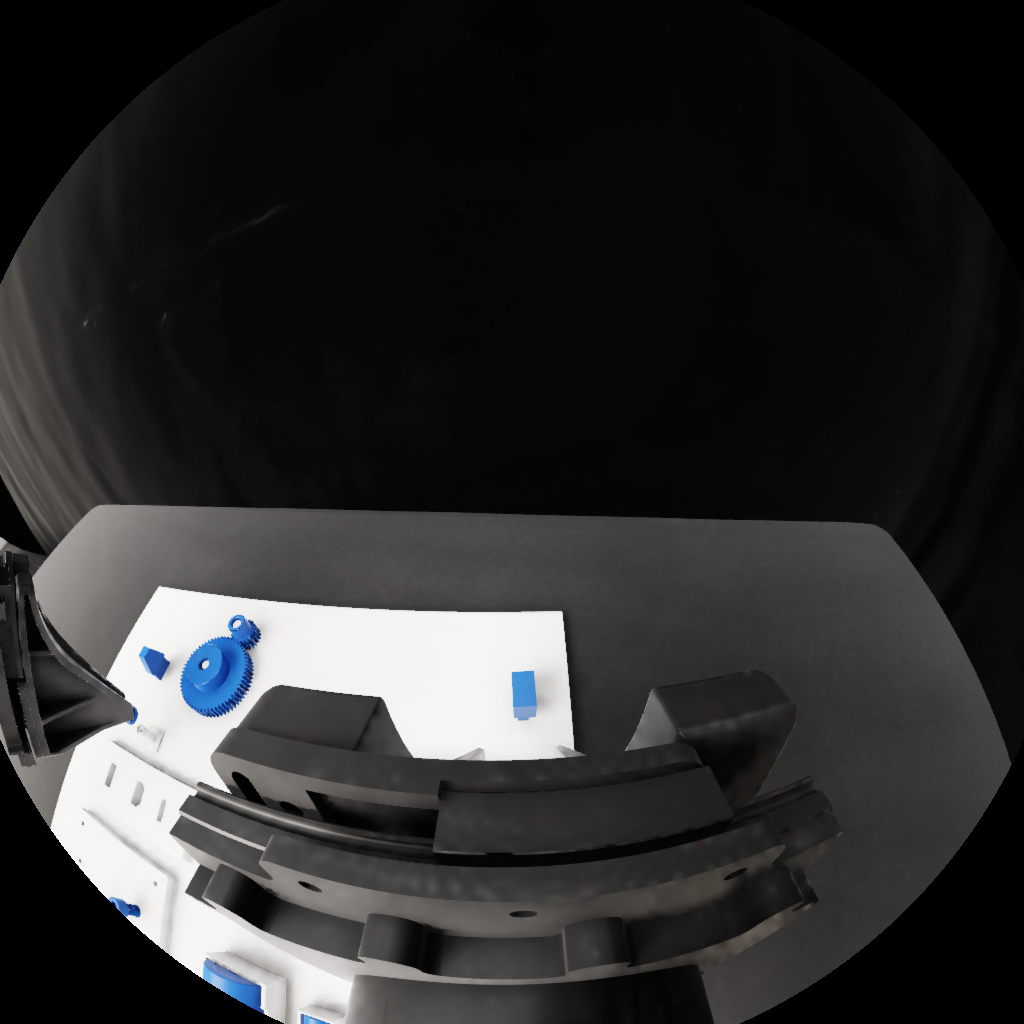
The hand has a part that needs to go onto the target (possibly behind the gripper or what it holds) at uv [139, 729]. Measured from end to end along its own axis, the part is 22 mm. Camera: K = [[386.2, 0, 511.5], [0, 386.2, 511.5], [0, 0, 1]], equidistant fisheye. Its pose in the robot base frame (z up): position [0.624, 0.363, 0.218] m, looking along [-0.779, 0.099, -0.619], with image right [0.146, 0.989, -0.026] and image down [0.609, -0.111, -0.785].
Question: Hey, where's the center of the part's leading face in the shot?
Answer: (132, 716)
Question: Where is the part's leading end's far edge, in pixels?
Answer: (128, 712)
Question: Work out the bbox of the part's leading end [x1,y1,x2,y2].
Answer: [126, 707, 138, 725]
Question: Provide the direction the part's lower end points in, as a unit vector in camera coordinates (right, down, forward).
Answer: [0.05, 0.73, 0.68]
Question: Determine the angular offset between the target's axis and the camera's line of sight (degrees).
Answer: 53 degrees
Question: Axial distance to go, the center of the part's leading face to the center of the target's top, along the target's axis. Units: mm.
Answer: 5 mm
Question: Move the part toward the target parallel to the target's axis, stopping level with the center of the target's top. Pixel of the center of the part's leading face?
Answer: (137, 719)
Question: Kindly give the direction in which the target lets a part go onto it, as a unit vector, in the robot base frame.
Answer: [0.00, 0.00, -1.00]
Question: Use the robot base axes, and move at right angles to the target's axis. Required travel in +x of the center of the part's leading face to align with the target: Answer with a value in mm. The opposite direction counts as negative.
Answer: 7
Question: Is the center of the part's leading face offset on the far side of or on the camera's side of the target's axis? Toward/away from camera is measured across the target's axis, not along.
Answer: Far side
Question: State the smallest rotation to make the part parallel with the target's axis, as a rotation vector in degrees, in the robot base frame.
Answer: [-2, -4, 0]
